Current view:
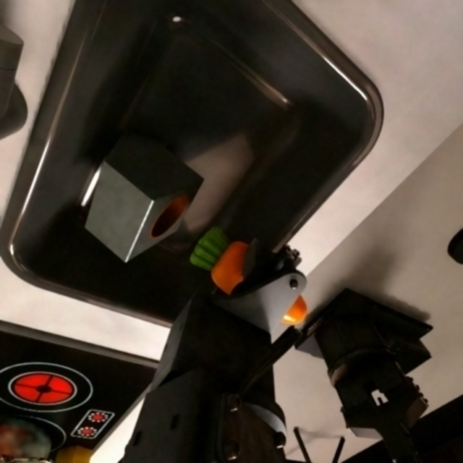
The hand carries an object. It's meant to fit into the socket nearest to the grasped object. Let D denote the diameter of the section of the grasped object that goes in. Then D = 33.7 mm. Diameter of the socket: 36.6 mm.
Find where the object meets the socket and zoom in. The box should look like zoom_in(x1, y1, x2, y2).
zoom_in(100, 130, 360, 390)
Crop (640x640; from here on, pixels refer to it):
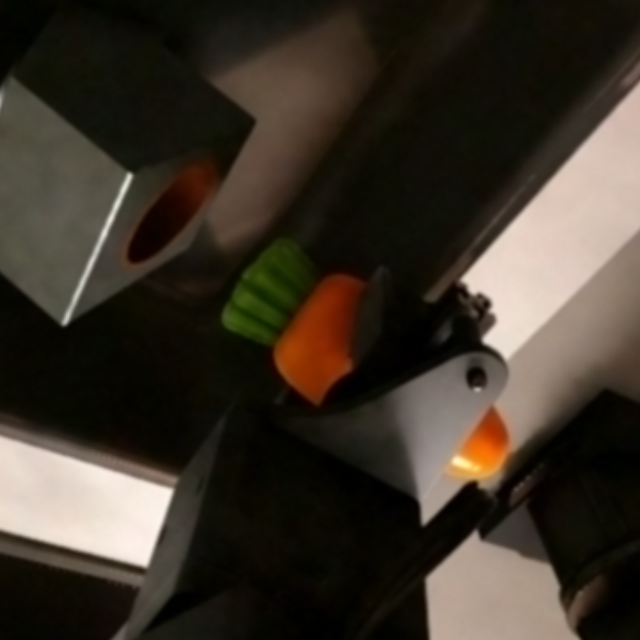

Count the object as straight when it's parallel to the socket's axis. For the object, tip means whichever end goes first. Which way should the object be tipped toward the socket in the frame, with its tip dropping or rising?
rising

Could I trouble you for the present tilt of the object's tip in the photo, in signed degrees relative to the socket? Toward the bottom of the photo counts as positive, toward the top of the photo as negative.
+3°

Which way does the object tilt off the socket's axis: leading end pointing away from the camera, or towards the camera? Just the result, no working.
towards
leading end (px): (244, 271)
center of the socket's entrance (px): (172, 214)
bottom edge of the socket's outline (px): (131, 262)
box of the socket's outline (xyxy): [127, 163, 214, 263]
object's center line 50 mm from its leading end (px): (382, 373)
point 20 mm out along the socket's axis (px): (225, 257)
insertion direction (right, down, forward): [-0.77, -0.62, 0.11]
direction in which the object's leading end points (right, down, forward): [-0.81, -0.59, 0.05]
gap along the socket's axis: 26 mm
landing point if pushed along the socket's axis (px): (177, 216)
